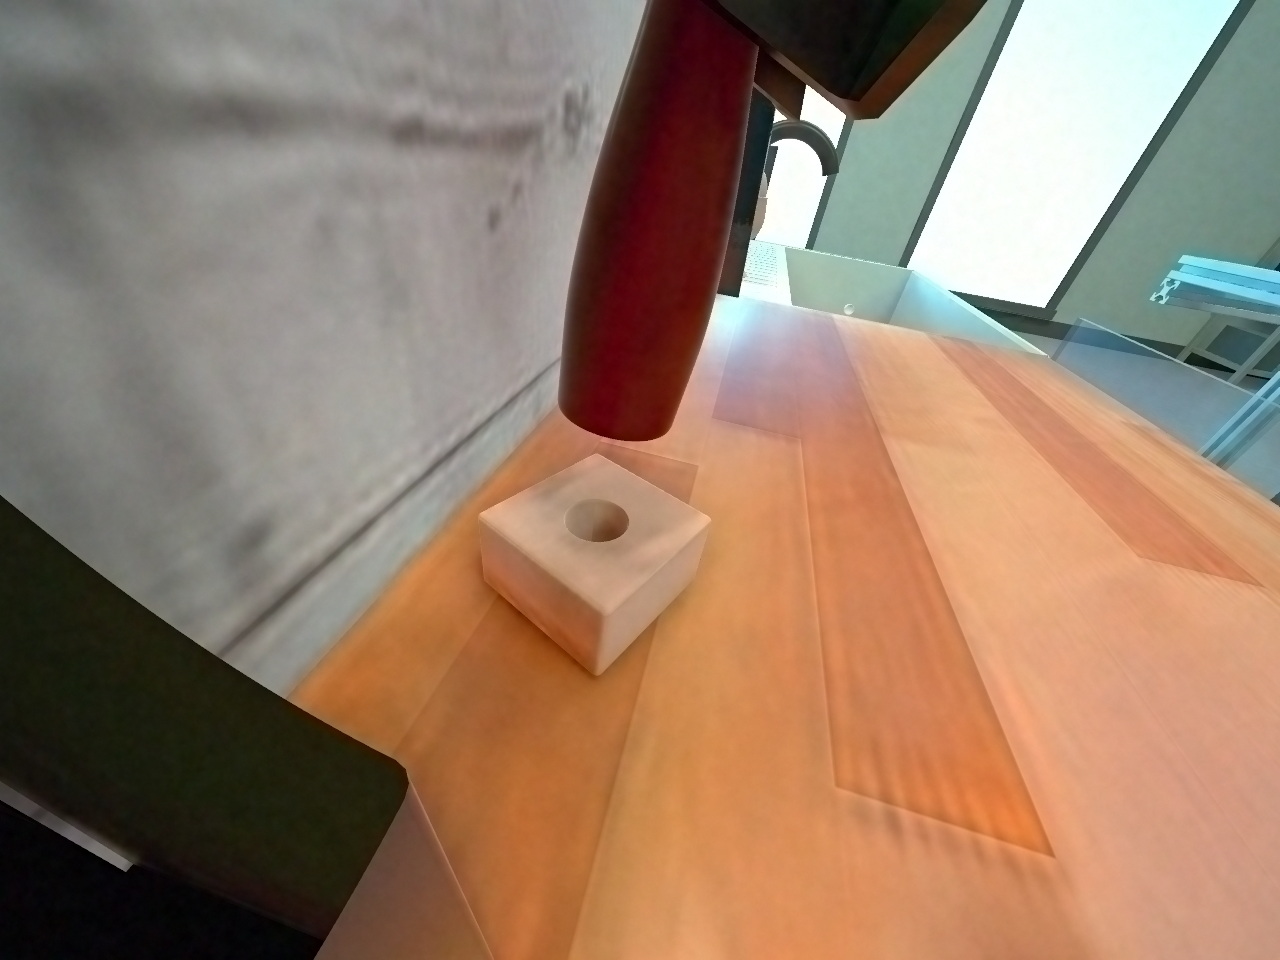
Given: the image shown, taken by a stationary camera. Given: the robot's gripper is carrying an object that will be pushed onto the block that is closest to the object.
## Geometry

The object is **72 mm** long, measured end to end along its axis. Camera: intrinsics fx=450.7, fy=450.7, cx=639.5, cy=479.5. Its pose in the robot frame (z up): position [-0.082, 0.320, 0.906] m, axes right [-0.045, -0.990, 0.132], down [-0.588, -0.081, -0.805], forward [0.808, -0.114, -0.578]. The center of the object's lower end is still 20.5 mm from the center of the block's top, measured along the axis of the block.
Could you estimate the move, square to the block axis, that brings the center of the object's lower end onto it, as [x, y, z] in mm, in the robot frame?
[0.4, 0.6, 0.0]
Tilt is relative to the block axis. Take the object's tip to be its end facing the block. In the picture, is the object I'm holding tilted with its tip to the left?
Yes
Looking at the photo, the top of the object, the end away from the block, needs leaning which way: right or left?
left
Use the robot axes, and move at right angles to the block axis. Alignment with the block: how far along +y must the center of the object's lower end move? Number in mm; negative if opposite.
0.6
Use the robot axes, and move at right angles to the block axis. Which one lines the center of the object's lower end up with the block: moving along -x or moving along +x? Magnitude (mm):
+x, 0.4 mm
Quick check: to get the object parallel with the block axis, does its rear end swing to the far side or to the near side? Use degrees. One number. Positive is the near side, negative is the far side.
1
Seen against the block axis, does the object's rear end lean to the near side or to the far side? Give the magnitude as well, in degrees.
Far side, 1 degree
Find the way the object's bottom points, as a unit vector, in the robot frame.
[-0.02, 0.10, -0.99]
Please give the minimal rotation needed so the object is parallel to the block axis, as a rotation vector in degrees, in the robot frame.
[-6, -1, 0]
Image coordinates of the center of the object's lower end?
(615, 412)
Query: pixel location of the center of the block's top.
(600, 515)
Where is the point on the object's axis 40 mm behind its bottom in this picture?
(695, 57)
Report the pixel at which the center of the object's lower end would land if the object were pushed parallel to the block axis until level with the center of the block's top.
(603, 517)
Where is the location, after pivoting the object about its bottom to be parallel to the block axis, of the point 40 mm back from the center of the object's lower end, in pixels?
(656, 45)
